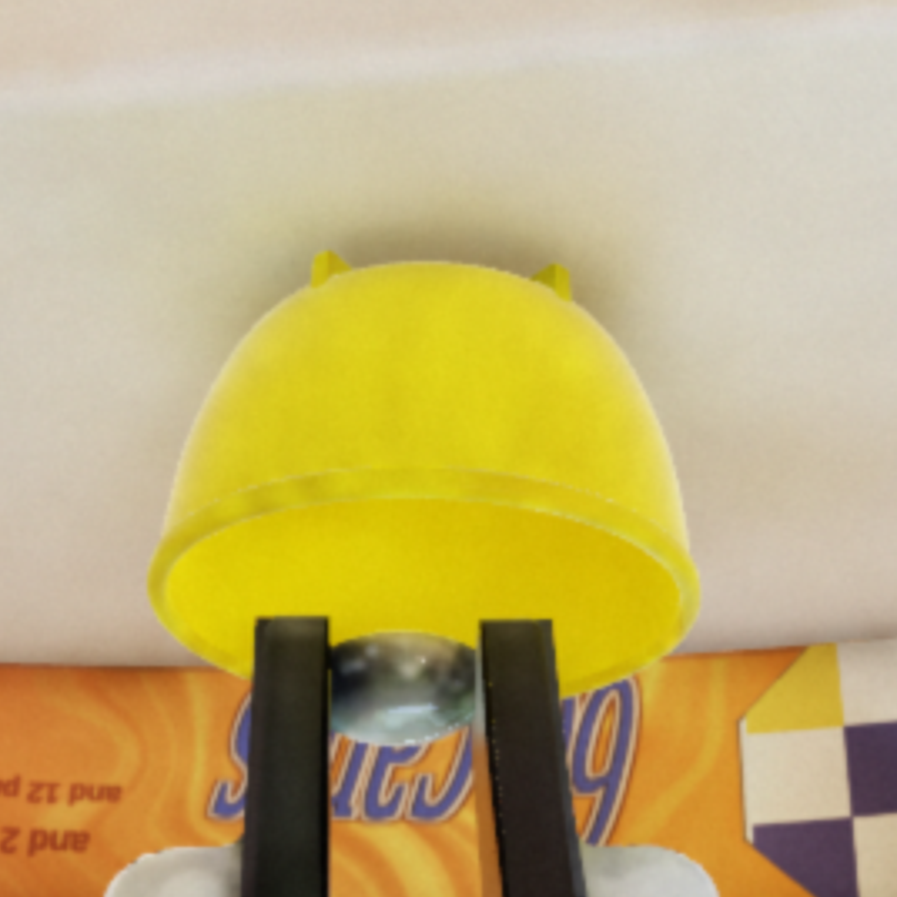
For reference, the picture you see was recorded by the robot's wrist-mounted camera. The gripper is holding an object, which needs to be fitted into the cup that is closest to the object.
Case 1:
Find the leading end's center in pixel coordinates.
(398, 659)
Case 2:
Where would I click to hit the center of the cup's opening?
(422, 618)
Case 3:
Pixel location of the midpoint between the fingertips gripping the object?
(399, 678)
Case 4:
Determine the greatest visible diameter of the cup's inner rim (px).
514 px
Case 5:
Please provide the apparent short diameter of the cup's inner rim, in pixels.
210 px
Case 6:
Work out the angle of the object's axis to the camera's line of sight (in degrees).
61°
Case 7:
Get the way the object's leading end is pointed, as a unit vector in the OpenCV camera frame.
[-0.02, -0.65, 0.76]
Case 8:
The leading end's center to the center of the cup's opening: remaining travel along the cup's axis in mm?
5 mm
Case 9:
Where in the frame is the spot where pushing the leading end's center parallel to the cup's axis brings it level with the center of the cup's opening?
(400, 616)
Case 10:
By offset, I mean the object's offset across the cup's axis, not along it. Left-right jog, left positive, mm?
-2 mm
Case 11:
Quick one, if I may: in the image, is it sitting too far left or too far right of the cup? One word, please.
left
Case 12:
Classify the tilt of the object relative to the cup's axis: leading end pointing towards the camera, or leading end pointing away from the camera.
Away
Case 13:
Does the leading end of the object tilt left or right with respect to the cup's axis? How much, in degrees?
Left, 4°
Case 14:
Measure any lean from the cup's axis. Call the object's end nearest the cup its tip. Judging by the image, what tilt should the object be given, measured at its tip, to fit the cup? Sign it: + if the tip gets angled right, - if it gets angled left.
4°
